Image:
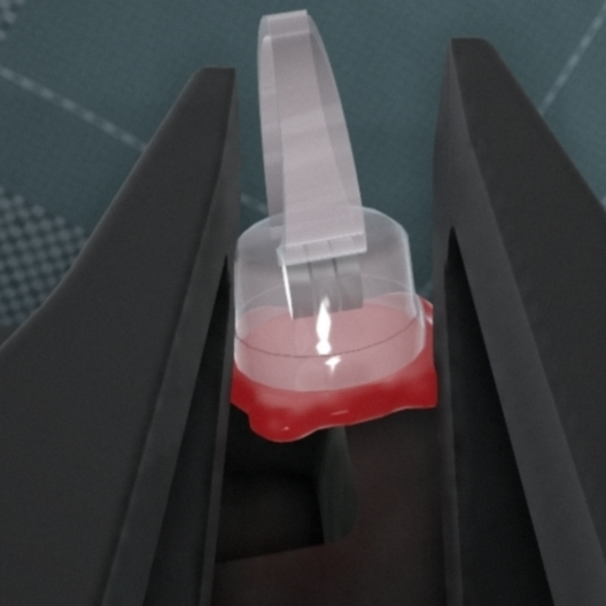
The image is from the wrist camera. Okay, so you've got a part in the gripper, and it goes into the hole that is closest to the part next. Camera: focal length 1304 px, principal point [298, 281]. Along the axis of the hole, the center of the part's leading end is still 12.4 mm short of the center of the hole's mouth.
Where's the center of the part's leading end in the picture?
[336, 377]

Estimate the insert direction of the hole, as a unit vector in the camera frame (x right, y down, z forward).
[-0.10, 0.65, 0.76]

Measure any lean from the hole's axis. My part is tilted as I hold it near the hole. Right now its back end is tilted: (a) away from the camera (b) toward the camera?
a

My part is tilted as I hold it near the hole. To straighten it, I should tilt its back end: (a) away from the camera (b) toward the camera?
b

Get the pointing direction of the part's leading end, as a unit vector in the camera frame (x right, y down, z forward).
[0.12, 0.91, 0.40]

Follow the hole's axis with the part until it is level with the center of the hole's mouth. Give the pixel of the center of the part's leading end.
[320, 454]

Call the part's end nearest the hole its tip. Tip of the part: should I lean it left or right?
Left.

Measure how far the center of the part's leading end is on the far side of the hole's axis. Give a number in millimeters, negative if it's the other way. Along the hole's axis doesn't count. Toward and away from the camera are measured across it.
1.7

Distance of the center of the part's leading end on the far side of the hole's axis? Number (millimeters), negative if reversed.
1.7
